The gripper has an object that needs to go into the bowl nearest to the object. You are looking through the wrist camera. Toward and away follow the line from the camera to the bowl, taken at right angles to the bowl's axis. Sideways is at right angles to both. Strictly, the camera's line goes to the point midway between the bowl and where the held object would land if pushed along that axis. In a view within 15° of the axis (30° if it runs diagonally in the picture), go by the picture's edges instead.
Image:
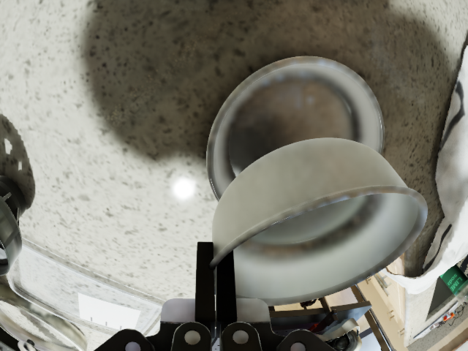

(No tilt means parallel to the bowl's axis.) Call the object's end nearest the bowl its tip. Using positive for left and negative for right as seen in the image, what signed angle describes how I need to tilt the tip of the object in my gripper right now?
12°

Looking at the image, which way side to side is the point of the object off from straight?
Right

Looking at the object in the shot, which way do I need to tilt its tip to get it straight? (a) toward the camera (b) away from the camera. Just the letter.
b

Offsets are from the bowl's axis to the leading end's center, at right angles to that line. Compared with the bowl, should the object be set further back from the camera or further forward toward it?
Further forward

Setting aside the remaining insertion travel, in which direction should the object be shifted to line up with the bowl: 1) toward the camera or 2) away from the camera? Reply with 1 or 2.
1

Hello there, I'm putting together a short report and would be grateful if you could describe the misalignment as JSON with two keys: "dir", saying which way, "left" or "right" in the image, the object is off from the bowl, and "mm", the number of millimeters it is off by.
{"dir": "left", "mm": 19.7}

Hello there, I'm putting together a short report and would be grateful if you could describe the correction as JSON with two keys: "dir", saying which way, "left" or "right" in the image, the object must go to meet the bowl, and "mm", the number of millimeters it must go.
{"dir": "right", "mm": 19.7}

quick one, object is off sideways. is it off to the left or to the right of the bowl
to the left
